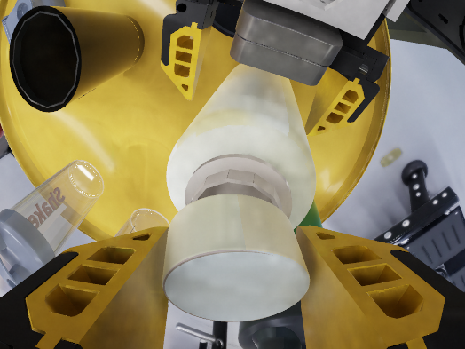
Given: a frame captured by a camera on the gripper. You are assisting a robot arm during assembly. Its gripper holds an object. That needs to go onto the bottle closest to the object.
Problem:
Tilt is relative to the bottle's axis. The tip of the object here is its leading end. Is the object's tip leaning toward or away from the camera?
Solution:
It's leaning toward the camera.
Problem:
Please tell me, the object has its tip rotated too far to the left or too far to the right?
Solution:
Too far to the left.
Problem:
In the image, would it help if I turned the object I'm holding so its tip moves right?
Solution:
Yes
